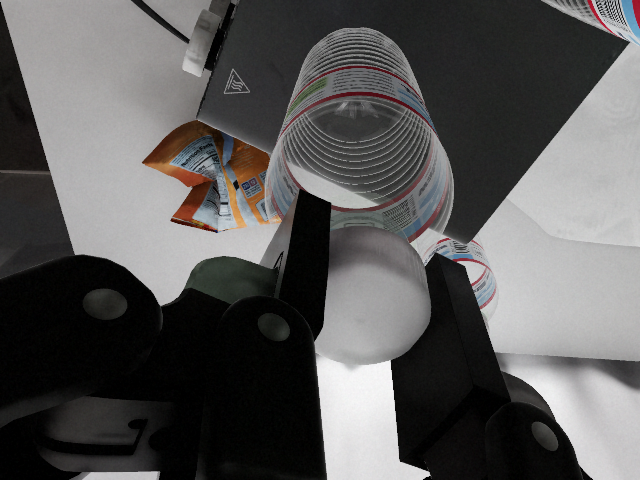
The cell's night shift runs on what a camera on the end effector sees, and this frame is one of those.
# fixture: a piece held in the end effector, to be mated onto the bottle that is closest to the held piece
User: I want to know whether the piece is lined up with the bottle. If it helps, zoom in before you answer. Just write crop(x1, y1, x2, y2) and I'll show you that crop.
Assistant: crop(130, 60, 480, 410)
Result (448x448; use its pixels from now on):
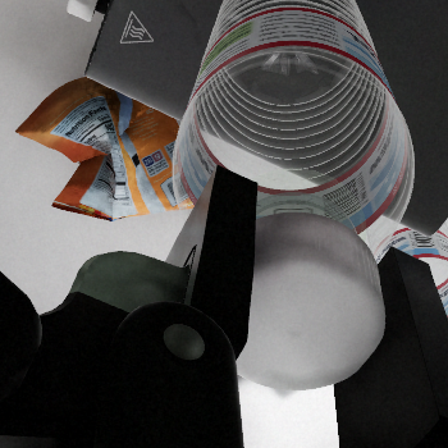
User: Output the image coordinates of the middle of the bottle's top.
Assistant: (292, 252)
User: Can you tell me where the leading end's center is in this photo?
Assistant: (293, 284)
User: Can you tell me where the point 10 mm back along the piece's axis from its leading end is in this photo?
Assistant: (294, 325)
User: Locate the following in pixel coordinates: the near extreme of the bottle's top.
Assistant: (292, 195)
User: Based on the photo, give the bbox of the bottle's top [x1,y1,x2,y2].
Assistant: [227, 195, 359, 304]
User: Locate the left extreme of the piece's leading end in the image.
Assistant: (209, 284)
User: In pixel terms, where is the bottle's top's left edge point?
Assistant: (227, 252)
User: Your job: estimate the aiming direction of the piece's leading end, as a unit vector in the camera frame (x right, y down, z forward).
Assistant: [0.05, -0.54, 0.84]
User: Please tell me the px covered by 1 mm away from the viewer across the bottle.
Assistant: 3.9
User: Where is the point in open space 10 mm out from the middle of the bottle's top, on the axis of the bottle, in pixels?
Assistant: (293, 280)
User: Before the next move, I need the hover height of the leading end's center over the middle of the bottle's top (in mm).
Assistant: 30 mm
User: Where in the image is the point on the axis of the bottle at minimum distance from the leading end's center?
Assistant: (293, 350)
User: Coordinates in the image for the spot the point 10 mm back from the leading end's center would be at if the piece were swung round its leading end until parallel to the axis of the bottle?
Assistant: (293, 325)
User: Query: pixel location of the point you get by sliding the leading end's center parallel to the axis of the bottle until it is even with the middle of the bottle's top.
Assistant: (292, 193)
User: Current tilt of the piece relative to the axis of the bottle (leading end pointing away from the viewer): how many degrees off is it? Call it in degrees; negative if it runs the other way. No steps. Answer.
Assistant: 0
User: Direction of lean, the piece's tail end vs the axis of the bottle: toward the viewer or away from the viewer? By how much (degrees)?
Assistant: 0°
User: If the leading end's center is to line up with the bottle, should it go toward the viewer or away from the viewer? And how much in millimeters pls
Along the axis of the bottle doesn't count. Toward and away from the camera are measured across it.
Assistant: away, 14 mm
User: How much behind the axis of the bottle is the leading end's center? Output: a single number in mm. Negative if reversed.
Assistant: -14
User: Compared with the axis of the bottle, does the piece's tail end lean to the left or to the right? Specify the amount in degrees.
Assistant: 0°
